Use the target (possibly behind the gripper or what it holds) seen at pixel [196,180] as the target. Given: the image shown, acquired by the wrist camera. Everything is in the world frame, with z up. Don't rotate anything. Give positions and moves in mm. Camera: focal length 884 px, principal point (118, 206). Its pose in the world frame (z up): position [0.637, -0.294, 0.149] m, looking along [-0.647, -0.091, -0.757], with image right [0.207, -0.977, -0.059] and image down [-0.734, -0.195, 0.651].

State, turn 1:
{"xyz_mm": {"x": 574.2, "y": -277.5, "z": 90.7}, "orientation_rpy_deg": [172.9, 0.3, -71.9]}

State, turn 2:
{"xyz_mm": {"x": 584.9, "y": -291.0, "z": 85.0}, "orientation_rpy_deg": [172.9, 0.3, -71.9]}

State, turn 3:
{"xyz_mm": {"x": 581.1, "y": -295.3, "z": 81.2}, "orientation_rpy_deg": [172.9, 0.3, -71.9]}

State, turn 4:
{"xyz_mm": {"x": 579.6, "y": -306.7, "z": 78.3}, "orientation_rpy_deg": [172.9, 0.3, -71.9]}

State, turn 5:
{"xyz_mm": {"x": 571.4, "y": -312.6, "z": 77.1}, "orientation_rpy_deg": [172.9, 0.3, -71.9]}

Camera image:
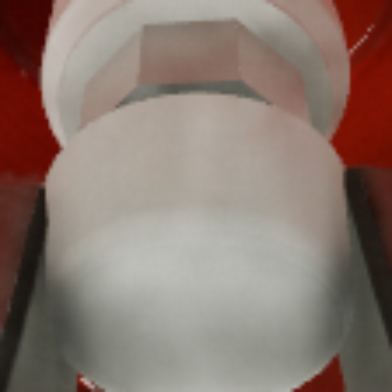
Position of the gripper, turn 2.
{"x": 584.9, "y": -291.0, "z": 85.0}

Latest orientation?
[172.9, 0.3, -71.9]
